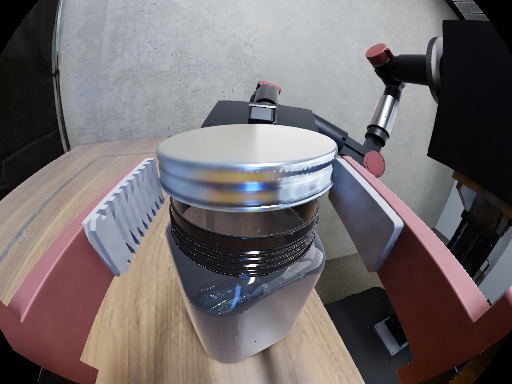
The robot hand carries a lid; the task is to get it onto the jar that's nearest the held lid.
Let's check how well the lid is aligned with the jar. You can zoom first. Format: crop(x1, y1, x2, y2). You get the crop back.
crop(140, 90, 380, 330)
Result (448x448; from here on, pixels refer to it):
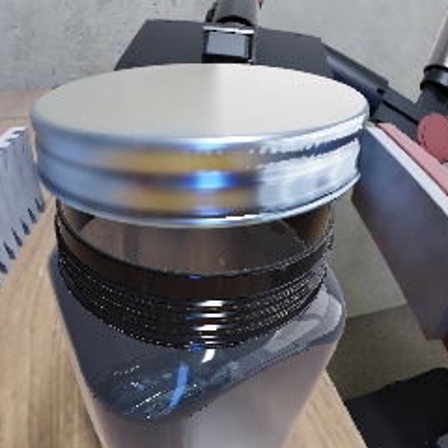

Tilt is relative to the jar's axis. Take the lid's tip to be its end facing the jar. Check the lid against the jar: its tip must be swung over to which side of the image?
Left

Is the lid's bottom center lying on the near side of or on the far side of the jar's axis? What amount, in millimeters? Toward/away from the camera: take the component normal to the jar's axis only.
0 mm

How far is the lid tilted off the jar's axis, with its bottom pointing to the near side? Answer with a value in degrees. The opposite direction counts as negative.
0

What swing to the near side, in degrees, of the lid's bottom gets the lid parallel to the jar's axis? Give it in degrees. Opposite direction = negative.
0
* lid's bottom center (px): (200, 144)
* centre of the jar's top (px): (196, 185)
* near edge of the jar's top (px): (190, 277)
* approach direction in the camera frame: [-0.09, 0.89, 0.46]
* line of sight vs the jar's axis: 63 deg
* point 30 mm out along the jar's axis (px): (204, 75)
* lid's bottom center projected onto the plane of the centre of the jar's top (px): (197, 185)
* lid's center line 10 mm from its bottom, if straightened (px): (203, 107)
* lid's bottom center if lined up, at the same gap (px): (199, 144)
